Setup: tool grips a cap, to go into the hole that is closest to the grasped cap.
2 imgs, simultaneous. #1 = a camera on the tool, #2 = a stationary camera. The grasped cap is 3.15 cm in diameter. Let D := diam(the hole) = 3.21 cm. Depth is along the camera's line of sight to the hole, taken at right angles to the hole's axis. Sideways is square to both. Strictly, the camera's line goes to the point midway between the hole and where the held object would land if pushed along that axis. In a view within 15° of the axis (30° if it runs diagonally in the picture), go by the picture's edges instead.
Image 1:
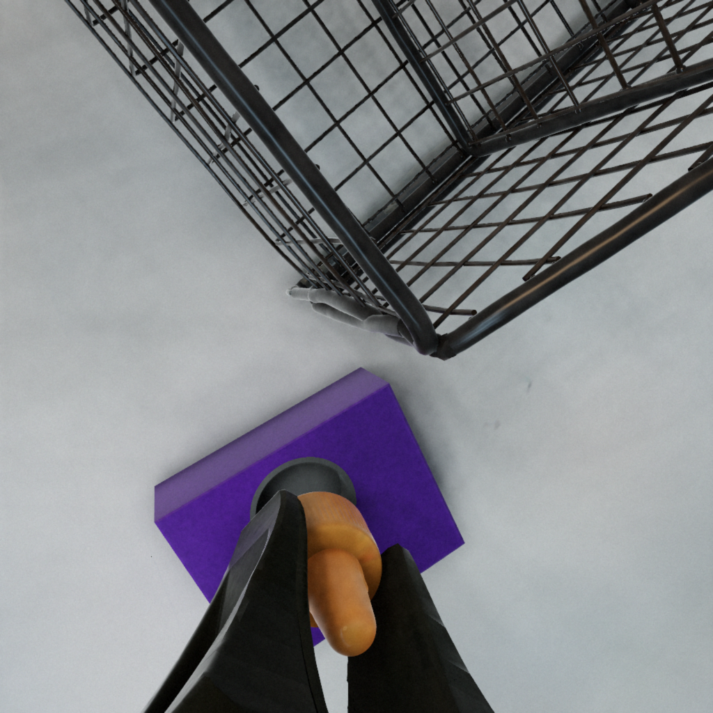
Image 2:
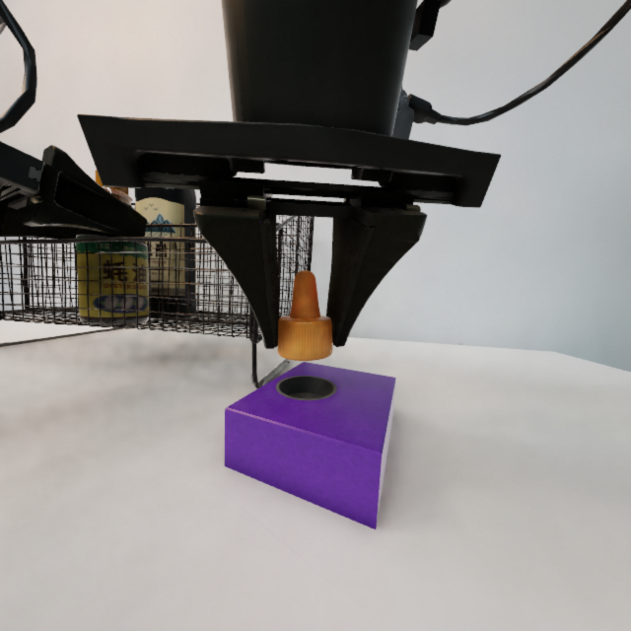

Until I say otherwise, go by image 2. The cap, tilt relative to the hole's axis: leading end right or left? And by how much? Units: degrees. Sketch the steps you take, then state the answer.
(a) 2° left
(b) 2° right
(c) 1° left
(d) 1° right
Leading end at (305, 352)
30 mm back along its center line: (305, 299)
If it were straight, that would be at (307, 299)
The difference has a component of 2.4 px left
At about 1.79 px/mm, that's 2.4 / 1.79 = 1.3 mm
Its rear end leans asin(1.3 / 30) = 2° that way, so its leading end points right
Final answer: b
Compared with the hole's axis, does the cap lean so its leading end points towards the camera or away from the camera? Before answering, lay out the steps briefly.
If it were straight, the cap would be seen about 75° from end-on
It's seen about 74° from end-on
Its rear end leans 75 - 74 = 1° towards the camera, so its leading end points away from the camera
Final answer: Away
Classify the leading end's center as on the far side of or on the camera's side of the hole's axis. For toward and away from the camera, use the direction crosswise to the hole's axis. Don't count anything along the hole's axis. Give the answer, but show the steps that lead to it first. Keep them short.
Image 2: leading end at (305, 352), hole at (306, 386)
Image 1: leading end at (314, 541), hole at (304, 509)
Let g be the gap along the axis, d the offset away from image 2's camera, and s the offset to the right in image 2
s ≈ -1.6 mm
In image 2 it looks 18.7 mm out along the axis: 0.92 g + 0.38 d = 18.7
In image 1 it looks -2.2 mm across the axis (right is positive): 0.91 d + 0.41 s = -2.2
Solving: g = 21.0 mm, d = -1.7 mm
Final answer: Camera's side
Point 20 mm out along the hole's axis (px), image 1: (321, 537)
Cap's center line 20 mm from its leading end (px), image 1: (329, 578)
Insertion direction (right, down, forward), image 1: [-0.32, -0.17, 0.93]
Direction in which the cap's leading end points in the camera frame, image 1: [-0.27, -0.17, 0.95]
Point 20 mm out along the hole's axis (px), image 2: (307, 353)
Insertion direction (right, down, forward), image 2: [-0.05, 0.99, 0.09]
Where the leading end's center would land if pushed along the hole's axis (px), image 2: (303, 387)
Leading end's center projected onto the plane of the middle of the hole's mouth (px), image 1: (297, 511)
